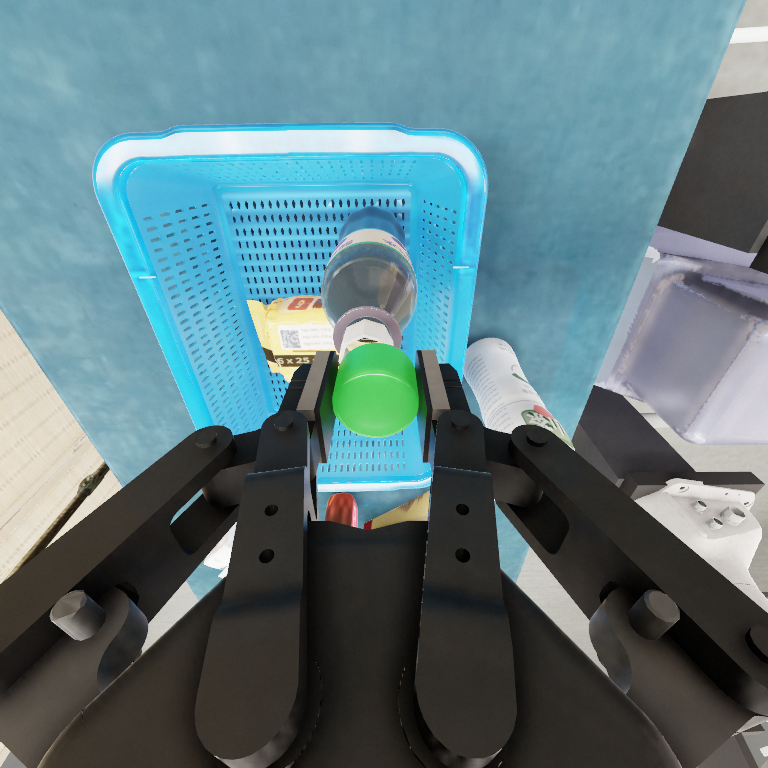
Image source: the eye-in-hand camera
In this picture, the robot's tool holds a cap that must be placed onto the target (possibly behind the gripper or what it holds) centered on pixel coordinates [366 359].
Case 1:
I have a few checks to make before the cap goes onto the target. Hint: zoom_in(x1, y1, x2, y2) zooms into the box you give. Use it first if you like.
zoom_in(300, 270, 450, 420)
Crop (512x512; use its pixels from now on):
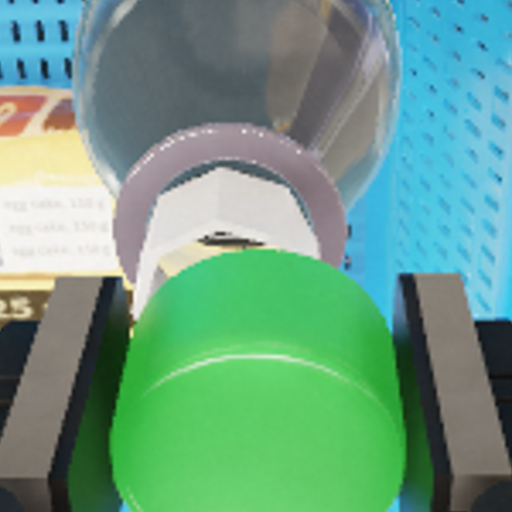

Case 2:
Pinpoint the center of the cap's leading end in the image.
(262, 366)

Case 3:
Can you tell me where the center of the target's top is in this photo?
(226, 306)

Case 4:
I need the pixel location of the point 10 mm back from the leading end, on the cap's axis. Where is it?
(259, 417)

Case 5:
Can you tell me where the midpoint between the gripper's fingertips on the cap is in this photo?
(259, 378)

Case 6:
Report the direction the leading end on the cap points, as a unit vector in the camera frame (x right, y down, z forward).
[0.01, -0.57, 0.82]

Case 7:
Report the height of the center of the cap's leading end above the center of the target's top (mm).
22

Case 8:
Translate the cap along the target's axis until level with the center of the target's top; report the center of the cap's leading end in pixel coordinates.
(262, 272)

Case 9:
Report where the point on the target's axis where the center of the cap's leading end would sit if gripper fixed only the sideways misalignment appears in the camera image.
(221, 402)

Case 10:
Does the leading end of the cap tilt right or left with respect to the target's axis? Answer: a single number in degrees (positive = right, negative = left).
+1

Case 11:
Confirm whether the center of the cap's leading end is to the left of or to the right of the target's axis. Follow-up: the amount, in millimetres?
5 mm right

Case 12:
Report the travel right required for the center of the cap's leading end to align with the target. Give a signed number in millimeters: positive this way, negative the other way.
-5

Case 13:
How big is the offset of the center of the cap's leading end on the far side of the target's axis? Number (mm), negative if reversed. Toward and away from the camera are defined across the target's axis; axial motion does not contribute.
-5

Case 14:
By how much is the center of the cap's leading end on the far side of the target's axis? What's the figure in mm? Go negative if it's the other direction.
-5
